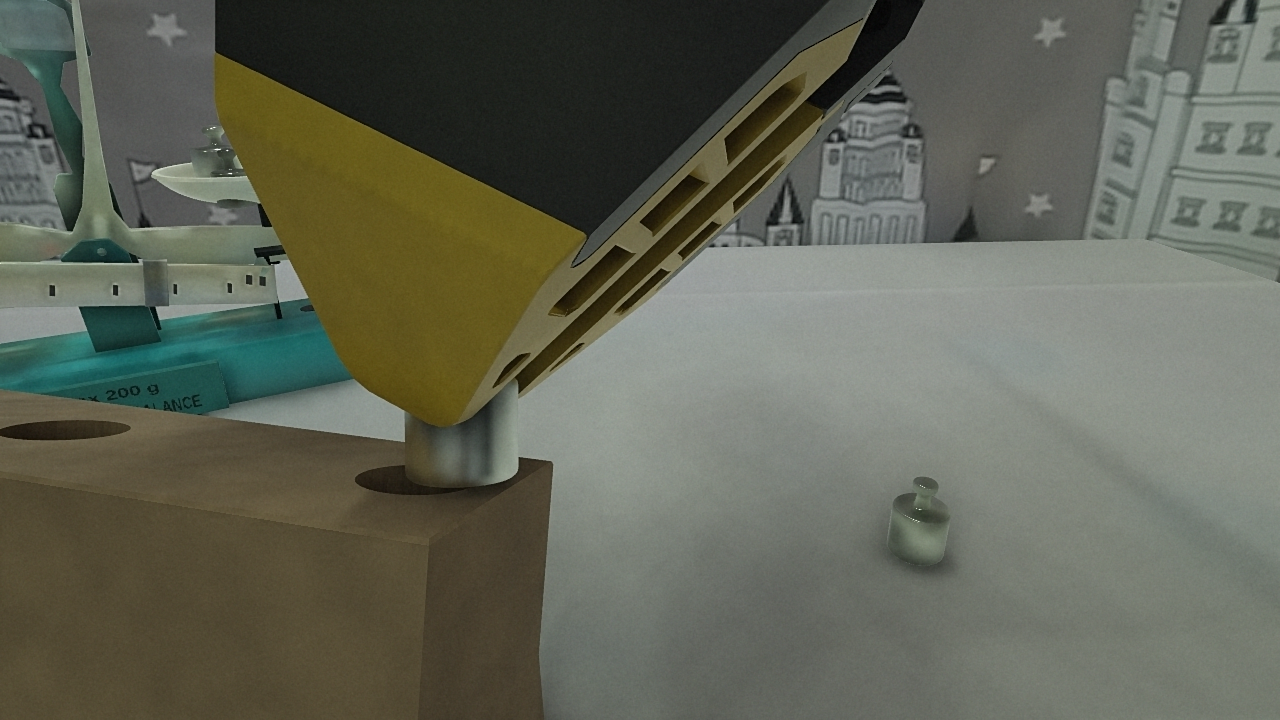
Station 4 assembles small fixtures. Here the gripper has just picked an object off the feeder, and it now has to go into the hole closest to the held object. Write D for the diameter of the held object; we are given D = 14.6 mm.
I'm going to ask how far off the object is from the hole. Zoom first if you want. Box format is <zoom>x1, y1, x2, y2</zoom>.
<zoom>270, 280, 590, 600</zoom>
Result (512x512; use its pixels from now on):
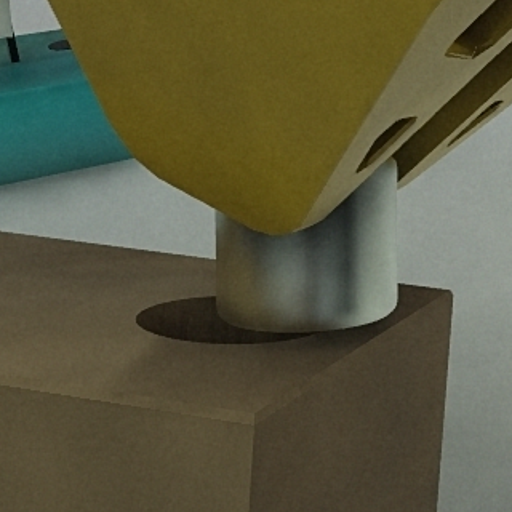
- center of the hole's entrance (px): (235, 318)
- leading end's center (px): (308, 312)
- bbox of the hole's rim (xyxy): [135, 296, 330, 344]
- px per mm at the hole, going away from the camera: 3.2
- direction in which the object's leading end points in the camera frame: [-0.01, 1.00, 0.08]
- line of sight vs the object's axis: 76.6 deg
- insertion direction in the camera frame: [-0.09, 0.99, 0.08]
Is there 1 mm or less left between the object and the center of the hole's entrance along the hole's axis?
yes
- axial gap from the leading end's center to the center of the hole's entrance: 1 mm
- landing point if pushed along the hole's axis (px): (308, 320)
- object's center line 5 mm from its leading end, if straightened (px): (312, 253)
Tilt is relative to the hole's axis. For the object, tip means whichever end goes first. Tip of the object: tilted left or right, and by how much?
Right by 4.2°
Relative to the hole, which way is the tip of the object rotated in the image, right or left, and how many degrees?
Right, 4.2 degrees
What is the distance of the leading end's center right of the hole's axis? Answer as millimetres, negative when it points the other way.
6
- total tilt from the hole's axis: 4.3 deg
